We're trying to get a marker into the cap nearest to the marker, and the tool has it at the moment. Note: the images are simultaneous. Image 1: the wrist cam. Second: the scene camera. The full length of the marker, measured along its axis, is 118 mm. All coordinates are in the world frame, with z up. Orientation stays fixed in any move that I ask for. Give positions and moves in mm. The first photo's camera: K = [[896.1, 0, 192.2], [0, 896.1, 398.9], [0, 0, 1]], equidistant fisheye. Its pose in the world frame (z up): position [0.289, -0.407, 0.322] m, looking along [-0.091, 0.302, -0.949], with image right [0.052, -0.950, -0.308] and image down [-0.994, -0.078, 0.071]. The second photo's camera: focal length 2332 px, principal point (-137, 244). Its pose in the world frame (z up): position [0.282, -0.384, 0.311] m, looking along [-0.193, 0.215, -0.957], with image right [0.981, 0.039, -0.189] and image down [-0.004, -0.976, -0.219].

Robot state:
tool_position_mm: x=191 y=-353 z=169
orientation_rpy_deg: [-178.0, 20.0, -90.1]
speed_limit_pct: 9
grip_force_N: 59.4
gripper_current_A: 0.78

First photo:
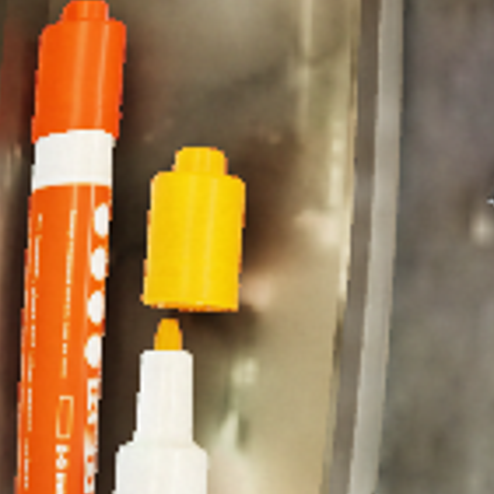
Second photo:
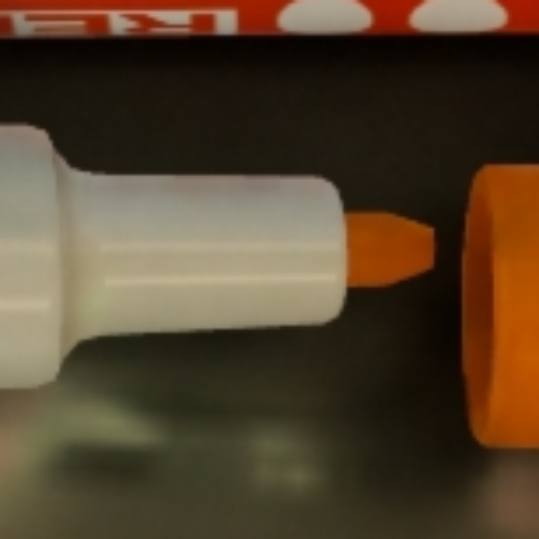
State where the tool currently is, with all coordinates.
x=191 y=-353 z=169

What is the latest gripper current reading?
0.78 A
